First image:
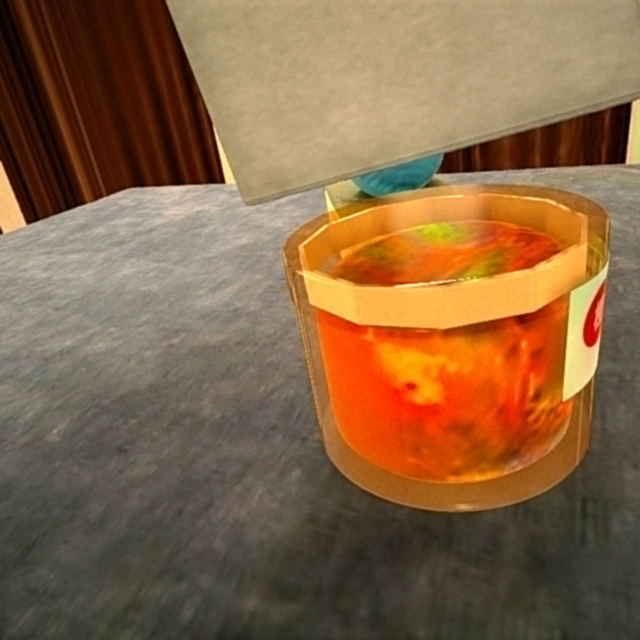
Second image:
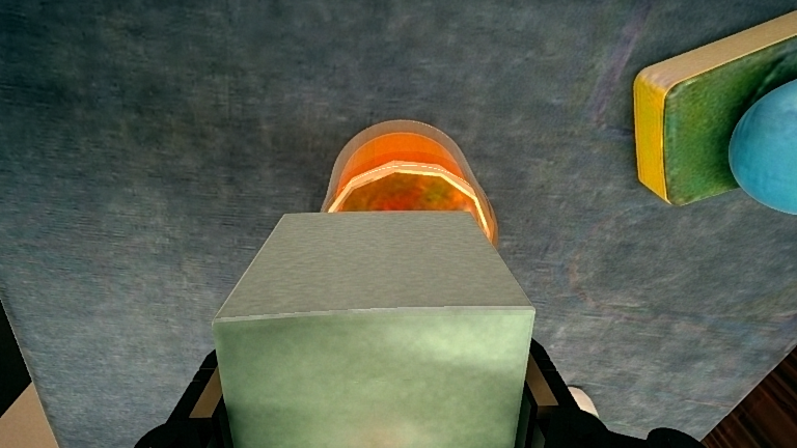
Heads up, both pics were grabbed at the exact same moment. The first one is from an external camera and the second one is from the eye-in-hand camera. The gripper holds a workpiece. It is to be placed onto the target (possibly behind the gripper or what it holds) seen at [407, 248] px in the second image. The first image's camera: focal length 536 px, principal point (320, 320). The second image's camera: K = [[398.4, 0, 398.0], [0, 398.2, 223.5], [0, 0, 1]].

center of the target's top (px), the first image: (434, 222)
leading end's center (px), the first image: (437, 130)
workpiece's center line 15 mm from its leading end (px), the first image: (422, 62)
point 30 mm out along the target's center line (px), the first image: (426, 106)
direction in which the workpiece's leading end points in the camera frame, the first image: [0.31, 0.88, 0.37]
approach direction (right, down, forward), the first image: [0.16, 0.89, 0.43]
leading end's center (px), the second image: (379, 292)
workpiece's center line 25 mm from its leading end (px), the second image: (379, 329)
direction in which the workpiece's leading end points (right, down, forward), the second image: [-0.04, -0.37, 0.93]
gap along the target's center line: 26 mm
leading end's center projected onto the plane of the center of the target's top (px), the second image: (379, 256)
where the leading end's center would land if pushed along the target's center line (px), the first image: (444, 237)
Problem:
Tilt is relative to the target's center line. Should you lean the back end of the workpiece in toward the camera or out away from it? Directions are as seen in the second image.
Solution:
away
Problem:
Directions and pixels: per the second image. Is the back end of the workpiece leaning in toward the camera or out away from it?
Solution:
toward
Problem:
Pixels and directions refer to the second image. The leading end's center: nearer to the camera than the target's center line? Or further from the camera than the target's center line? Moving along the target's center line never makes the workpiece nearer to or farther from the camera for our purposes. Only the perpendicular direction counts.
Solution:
further
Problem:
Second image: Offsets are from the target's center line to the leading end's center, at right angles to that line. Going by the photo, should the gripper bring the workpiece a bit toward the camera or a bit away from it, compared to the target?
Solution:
A bit toward the camera, 3 mm.
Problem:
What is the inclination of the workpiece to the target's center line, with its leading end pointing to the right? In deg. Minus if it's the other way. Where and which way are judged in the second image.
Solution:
-1
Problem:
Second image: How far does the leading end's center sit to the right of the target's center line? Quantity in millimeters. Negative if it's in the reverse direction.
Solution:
-13
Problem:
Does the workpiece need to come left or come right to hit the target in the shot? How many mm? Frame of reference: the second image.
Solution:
Right, 13 mm
